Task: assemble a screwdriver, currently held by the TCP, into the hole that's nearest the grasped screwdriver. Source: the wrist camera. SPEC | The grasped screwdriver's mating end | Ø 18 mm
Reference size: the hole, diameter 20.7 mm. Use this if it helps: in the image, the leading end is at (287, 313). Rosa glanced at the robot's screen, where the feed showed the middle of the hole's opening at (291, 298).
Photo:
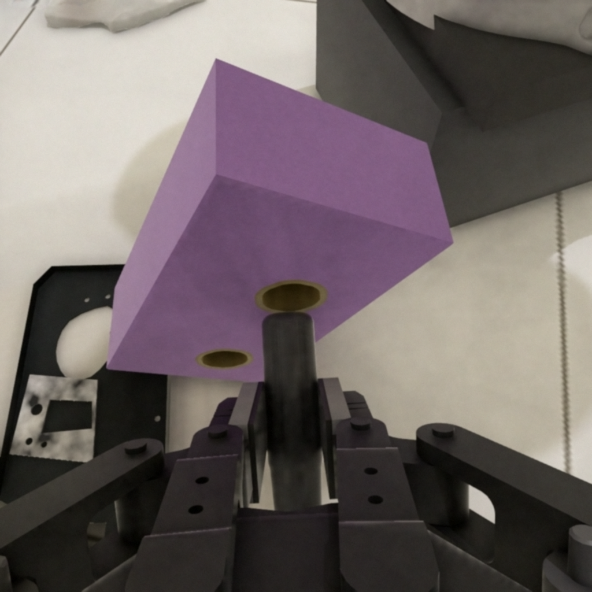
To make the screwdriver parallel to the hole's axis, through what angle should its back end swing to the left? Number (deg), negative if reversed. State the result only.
-1

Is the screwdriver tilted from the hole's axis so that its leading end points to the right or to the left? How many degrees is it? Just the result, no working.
right, 1°

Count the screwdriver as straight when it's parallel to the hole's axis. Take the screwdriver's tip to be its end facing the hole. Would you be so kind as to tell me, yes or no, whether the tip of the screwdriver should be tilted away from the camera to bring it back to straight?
Yes

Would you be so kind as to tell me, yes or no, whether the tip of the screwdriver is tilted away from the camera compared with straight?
No

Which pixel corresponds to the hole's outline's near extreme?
(290, 283)

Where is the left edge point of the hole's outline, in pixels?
(261, 300)

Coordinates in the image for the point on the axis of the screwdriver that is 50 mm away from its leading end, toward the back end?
(295, 466)

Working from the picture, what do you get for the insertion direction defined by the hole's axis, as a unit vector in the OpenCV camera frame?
[-0.08, -0.88, 0.46]

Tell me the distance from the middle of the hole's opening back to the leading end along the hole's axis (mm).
5.6 mm

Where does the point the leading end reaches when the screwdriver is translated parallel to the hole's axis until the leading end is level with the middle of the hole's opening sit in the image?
(285, 298)
